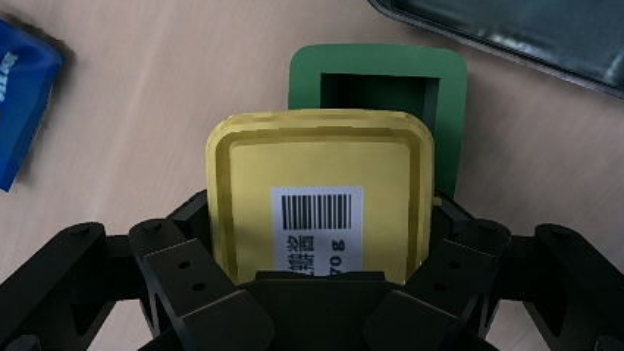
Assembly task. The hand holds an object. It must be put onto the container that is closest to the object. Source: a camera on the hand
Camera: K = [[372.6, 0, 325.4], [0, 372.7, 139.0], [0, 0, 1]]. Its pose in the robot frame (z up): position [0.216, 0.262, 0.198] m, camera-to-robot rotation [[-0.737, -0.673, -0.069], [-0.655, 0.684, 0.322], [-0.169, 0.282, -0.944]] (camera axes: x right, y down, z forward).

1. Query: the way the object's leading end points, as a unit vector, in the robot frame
[0.13, 0.13, -0.98]
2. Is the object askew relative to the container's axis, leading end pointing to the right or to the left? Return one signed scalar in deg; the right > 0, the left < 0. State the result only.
-10
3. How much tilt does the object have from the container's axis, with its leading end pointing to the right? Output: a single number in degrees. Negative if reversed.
-10
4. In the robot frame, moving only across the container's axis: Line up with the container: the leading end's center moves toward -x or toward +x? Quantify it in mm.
4 mm +x
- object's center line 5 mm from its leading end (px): (326, 242)
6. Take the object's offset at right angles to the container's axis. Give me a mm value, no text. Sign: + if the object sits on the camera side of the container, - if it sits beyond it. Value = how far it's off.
-23
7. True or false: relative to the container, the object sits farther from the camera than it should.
True
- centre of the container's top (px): (370, 151)
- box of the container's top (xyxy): [284, 42, 473, 250]
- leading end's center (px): (326, 235)
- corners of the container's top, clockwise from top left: (284, 42), (473, 43), (450, 250), (290, 235)
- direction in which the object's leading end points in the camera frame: [-0.02, -0.28, 0.96]
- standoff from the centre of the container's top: 31 mm
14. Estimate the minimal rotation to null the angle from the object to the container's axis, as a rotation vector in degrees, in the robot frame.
[-7, 8, 0]
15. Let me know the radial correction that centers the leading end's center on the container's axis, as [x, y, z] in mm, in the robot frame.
[4.2, -24.3, 0.0]
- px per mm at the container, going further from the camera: 2.4
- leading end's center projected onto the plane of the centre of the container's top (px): (338, 196)
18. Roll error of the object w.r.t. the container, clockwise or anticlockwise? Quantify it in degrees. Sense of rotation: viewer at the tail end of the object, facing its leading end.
1° anticlockwise
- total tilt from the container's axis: 11°
